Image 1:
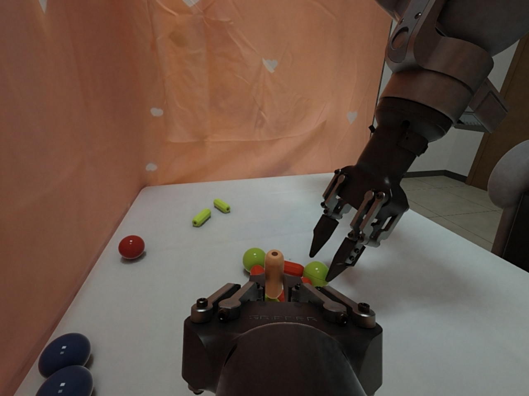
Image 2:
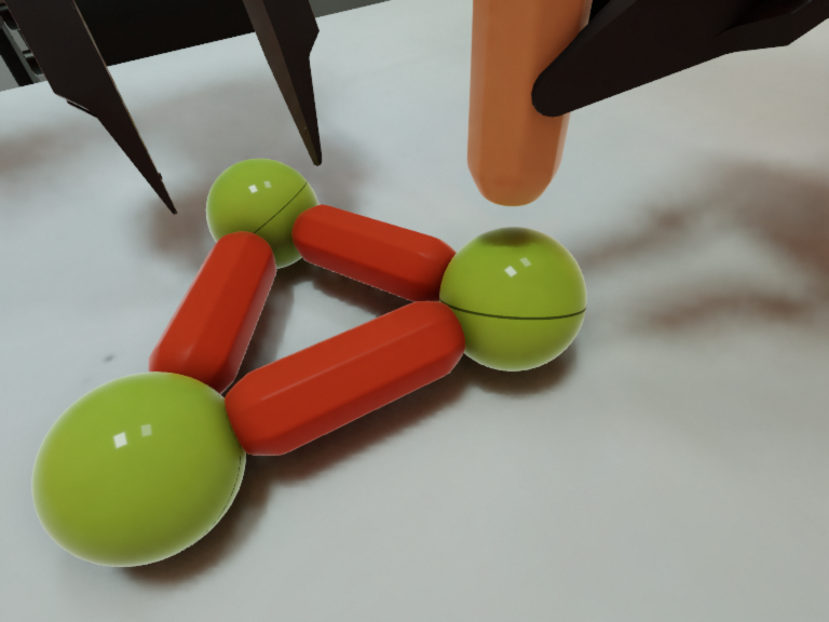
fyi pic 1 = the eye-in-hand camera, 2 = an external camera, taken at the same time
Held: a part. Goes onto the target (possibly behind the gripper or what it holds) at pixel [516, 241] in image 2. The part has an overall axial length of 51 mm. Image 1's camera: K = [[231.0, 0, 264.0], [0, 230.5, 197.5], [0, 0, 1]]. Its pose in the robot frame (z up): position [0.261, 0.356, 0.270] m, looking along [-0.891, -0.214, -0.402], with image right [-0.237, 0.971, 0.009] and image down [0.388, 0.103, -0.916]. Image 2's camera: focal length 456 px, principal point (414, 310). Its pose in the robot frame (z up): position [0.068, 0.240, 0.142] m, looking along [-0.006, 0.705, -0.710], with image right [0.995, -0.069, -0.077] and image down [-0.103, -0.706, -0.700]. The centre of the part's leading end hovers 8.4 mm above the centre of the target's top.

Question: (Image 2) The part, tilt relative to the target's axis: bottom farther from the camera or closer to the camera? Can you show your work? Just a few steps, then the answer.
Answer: If it were straight, the part would be seen about 59° from end-on
It's seen about 61° from end-on
Its top leans 61 - 59 = 2° farther from the camera, so its bottom points closer to the camera
So: Closer
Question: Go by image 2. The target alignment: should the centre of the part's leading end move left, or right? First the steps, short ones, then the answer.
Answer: Bottom at (509, 192), target at (516, 241)
Gap along the axis ≈ 8.4 mm
Pushed straight on, it lands at (507, 225)
Its miss has a component of 10.9 px left
Scale that way ≈ 4.62 px/mm
Offset = 10.9 / 4.62 = 2.4 mm
So: Right
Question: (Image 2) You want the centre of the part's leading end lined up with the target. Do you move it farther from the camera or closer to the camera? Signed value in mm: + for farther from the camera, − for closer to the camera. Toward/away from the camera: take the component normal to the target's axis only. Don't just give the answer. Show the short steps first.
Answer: Image 2: bottom at (509, 192), target at (516, 241)
Image 1: bottom at (272, 293), target at (266, 299)
Let g be the gap along the axis, d the offset away from image 2's camera, and s the offset to the right in image 2
s ≈ -2.4 mm
In image 2 it looks 10.3 mm out along the axis: 0.8 g + 0.6 d + 0.01 s = 10.3
In image 1 it looks 6.4 mm across the axis (right is positive): 0.88 d - 0.47 s = 6.4
Solving: g = 8.4 mm, d = 6.0 mm
So: -6.0
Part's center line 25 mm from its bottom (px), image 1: (273, 275)
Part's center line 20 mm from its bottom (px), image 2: (521, 93)
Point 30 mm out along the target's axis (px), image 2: (531, 98)
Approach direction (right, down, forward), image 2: [0.08, 0.70, 0.71]
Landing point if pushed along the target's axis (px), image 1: (272, 300)
